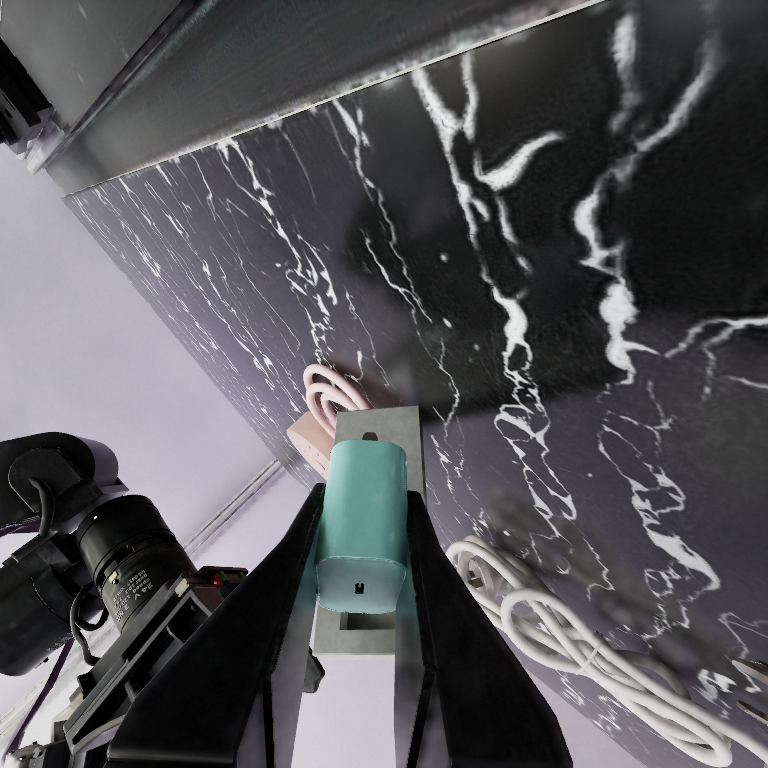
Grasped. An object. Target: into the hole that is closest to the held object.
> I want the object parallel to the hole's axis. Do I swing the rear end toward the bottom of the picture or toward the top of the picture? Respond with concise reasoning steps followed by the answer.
Leading end at (361, 553)
30 mm back along its center line: (365, 512)
If it were straight, that would be at (343, 525)
The difference has a component of 13.3 px toward the top of the picture
At about 3.01 px/mm, that's 13.3 / 3.01 = 4.4 mm
Its rear end leans asin(4.4 / 30) = 8° that way, so its leading end points toward the bottom of the picture
Answer: down
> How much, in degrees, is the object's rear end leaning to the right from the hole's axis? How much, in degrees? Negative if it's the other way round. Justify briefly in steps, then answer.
Leading end at (361, 553)
30 mm back along its center line: (365, 512)
If it were straight, that would be at (343, 525)
The difference has a component of 20.2 px to the right
At about 2.98 px/mm, that's 20.2 / 2.98 = 6.8 mm
Its rear end leans asin(6.8 / 30) = 13° that way, so its leading end points to the left
Answer: 13
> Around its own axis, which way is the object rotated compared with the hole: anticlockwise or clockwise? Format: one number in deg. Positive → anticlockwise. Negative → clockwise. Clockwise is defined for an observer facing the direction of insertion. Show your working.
Across its leading end, its midline runs from (336, 551) to (387, 555)
Matched to the hole, that would run from (335, 552) to (387, 554)
So it's rolled about 1° clockwise
Answer: -1
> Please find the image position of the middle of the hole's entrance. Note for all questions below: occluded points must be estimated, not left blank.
(374, 573)
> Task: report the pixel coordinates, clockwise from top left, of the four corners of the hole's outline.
(346, 526), (405, 523), (407, 629), (339, 630)
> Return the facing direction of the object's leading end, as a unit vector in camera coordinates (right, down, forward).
[-0.08, 0.74, 0.67]
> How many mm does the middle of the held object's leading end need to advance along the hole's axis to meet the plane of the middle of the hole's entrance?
28.9 mm
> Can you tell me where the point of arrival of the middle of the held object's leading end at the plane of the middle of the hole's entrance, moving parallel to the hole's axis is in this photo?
(374, 573)
